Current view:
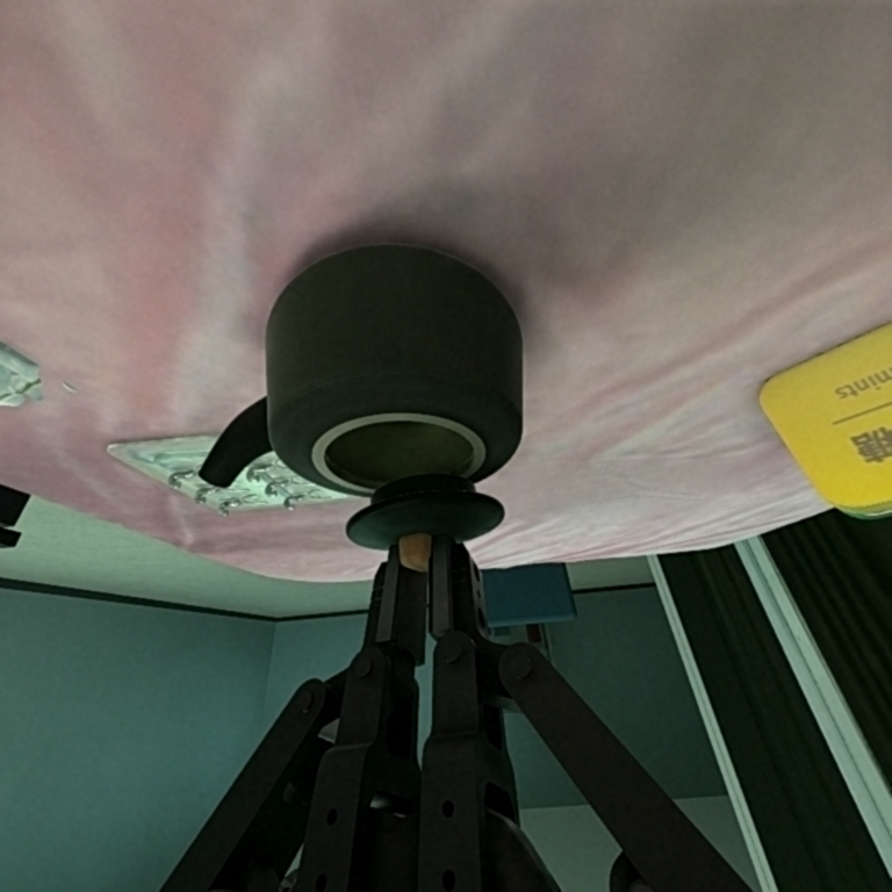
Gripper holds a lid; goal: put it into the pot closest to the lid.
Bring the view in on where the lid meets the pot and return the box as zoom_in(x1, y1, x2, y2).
zoom_in(260, 290, 570, 600)
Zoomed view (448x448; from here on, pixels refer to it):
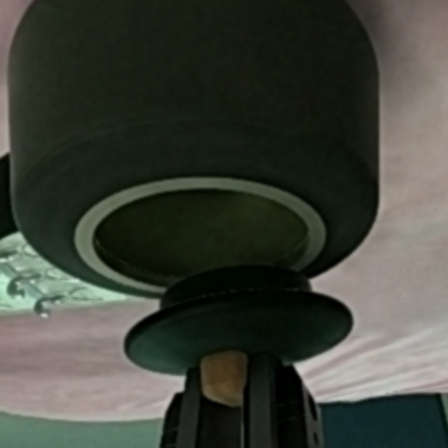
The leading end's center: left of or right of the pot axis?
right
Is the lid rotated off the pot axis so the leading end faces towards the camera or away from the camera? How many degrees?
1° away
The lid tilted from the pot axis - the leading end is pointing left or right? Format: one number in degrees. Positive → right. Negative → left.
-3
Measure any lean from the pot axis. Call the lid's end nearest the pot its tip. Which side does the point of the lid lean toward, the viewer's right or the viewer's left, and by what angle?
The viewer's left, 3°
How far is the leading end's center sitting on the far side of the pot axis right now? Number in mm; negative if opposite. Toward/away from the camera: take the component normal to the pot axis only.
24.6
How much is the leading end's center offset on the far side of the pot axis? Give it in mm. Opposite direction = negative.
24.6
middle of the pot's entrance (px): (204, 248)
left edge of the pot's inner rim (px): (94, 252)
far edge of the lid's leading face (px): (235, 324)
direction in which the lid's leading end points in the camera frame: [-0.13, -0.86, 0.50]
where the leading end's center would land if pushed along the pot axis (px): (236, 288)
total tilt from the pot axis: 3°
